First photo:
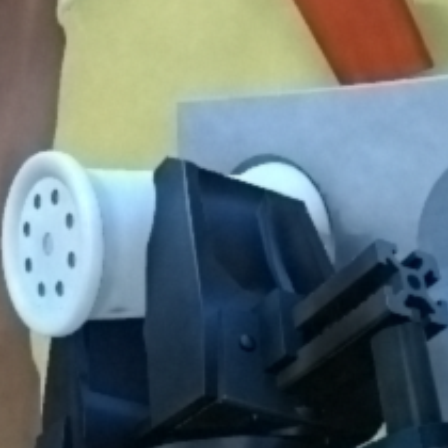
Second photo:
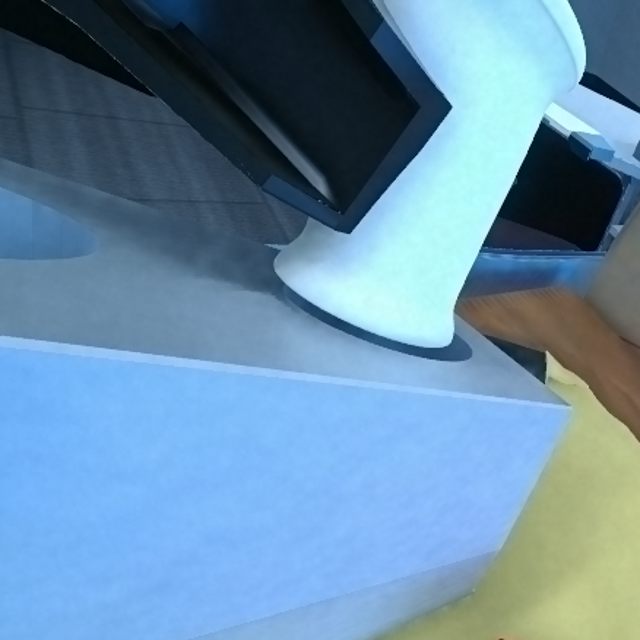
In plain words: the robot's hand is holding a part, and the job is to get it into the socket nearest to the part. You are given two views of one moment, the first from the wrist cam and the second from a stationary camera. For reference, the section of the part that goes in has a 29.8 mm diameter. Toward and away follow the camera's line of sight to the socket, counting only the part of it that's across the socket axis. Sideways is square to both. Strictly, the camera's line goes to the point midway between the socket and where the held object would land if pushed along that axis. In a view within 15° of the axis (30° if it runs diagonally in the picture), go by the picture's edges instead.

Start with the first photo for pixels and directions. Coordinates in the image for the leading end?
(274, 239)
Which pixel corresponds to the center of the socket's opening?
(269, 238)
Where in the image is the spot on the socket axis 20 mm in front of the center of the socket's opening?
(190, 250)
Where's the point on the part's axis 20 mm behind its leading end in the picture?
(190, 242)
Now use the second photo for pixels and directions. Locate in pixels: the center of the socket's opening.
(389, 320)
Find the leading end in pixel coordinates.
(373, 303)
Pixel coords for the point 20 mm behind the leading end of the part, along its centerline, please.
(416, 196)
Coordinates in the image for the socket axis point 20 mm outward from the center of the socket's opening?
(422, 215)
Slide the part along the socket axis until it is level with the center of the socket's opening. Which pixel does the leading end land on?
(370, 315)
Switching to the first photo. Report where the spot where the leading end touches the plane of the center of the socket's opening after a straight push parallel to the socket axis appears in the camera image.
(283, 237)
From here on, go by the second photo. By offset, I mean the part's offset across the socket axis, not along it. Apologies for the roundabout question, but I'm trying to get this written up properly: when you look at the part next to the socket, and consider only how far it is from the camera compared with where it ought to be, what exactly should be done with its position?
Move it farther from the camera
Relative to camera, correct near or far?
Far
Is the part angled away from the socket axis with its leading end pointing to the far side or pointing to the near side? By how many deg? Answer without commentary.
3° to the far side
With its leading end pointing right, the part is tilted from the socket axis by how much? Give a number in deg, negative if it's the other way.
-4
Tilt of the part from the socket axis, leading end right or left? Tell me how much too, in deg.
4° left
